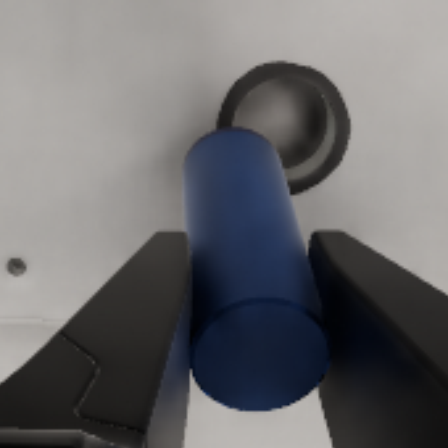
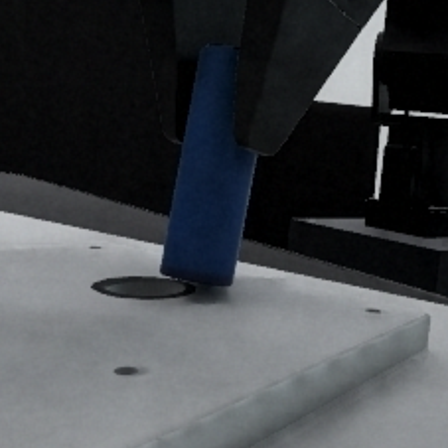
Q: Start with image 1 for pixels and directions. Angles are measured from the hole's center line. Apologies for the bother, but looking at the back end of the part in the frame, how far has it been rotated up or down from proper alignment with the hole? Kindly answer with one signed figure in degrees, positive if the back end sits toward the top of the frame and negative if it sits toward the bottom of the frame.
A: -10.8°
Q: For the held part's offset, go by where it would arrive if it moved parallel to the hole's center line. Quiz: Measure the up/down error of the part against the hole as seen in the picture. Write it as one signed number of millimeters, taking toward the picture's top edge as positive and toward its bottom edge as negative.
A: -7 mm
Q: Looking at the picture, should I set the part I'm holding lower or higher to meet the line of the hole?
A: higher
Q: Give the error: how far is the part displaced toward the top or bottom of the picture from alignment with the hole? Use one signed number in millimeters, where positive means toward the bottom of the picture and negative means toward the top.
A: +7 mm
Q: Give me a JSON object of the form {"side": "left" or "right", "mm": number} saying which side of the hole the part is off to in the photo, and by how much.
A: {"side": "left", "mm": 9}
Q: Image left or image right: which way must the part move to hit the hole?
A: Image right
